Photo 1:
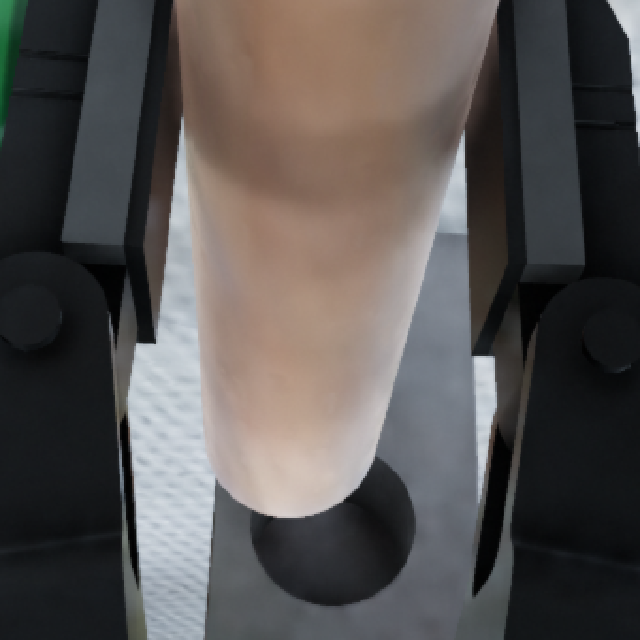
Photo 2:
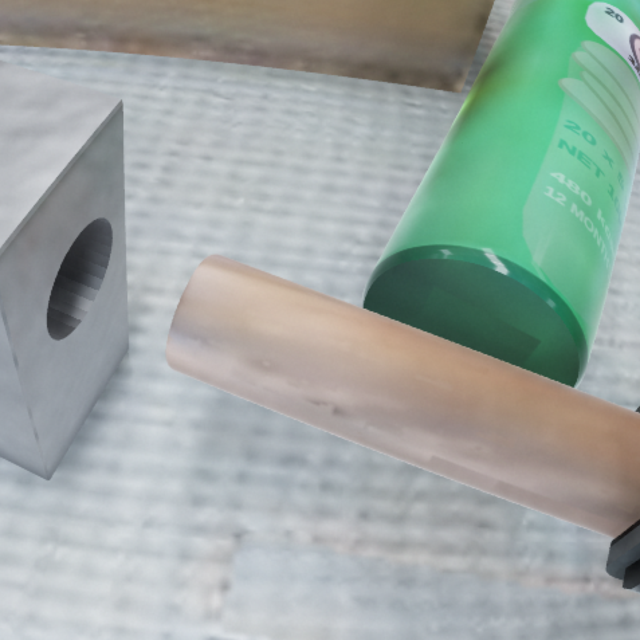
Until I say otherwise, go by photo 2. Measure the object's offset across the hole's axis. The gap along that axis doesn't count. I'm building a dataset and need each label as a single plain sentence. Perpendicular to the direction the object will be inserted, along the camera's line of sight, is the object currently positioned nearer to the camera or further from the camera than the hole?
It is positioned further from the camera.

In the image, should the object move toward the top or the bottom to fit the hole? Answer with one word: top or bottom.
bottom
